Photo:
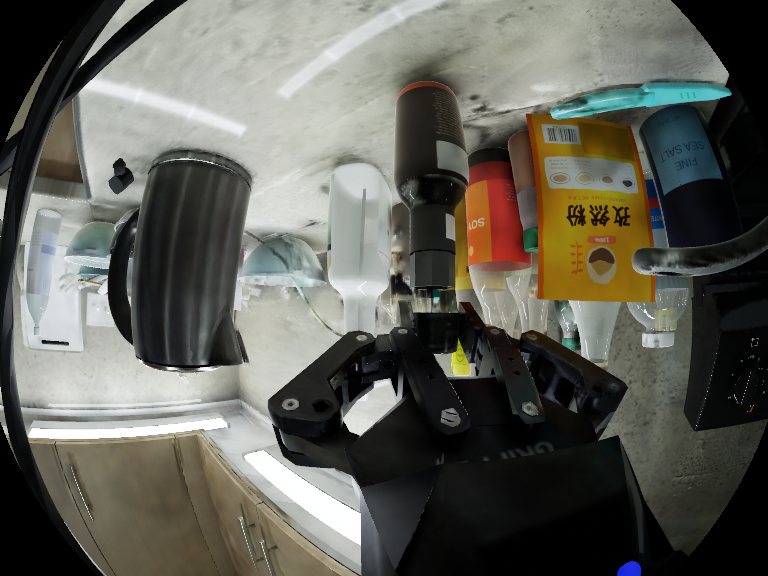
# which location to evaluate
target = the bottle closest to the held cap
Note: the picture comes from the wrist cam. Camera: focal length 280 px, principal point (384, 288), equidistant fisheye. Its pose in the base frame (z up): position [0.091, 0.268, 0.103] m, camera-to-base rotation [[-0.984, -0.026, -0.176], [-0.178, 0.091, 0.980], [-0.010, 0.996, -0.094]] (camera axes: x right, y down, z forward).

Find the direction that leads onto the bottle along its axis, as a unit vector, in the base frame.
[0.00, 0.00, -1.00]
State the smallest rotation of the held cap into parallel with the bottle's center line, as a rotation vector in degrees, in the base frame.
[1, 0, 0]
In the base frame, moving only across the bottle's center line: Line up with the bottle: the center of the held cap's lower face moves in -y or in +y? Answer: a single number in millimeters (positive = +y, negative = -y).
-0.1
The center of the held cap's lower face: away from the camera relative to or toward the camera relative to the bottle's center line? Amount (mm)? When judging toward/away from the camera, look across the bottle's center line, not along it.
Unclear from this view: probably between 14.0 mm toward and 13.0 mm away. I'd look again from closer, or from another side.
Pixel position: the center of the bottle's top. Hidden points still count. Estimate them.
(432, 287)
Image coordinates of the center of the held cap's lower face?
(432, 312)
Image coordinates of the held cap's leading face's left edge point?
(405, 312)
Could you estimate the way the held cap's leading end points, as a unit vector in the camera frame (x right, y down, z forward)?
[0.01, -1.00, 0.07]
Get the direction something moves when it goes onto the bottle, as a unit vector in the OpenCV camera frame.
[0.01, -1.00, 0.09]
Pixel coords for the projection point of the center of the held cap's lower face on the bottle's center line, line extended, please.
(432, 312)
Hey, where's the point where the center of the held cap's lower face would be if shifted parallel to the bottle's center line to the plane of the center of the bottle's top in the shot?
(432, 287)
